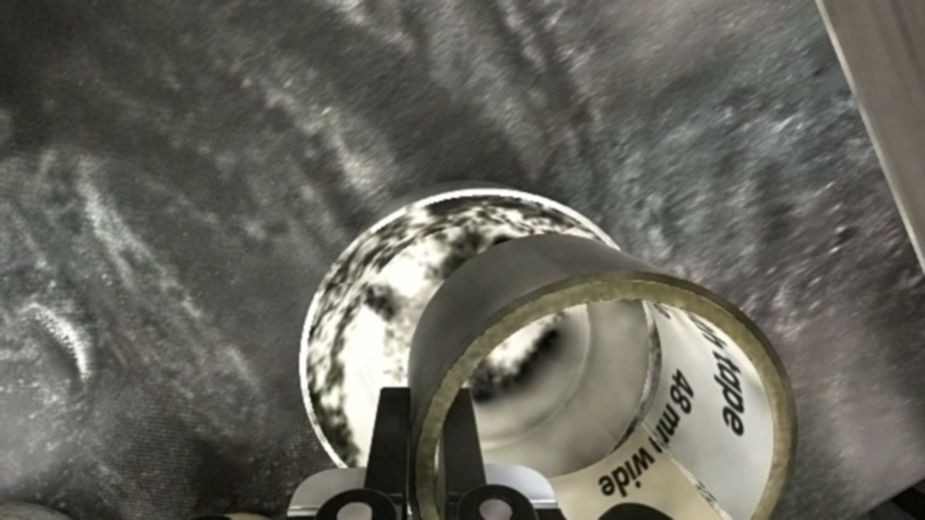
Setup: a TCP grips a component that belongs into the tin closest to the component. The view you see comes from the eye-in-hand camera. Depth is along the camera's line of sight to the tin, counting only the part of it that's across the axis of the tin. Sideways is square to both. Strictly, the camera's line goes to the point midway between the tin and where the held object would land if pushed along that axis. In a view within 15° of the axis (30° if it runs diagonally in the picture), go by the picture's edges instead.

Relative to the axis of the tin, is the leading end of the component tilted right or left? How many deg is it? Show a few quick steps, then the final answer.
Leading end at (546, 369)
30 mm back along its center line: (578, 420)
If it were straight, that would be at (577, 421)
The difference has a component of 2.0 px right
At about 3.93 px/mm, that's 2.0 / 3.93 = 0.5 mm
Its back end leans asin(0.5 / 30) = 1° that way, so its leading end points left
=> left, 1°

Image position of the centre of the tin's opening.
(483, 368)

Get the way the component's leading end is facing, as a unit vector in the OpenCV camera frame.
[-0.10, -0.20, 0.98]

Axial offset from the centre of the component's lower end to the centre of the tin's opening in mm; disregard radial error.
7.4 mm

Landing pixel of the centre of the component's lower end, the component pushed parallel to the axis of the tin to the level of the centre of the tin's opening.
(540, 360)

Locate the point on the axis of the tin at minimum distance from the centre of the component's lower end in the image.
(487, 379)

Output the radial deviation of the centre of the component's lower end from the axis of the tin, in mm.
19.1 mm
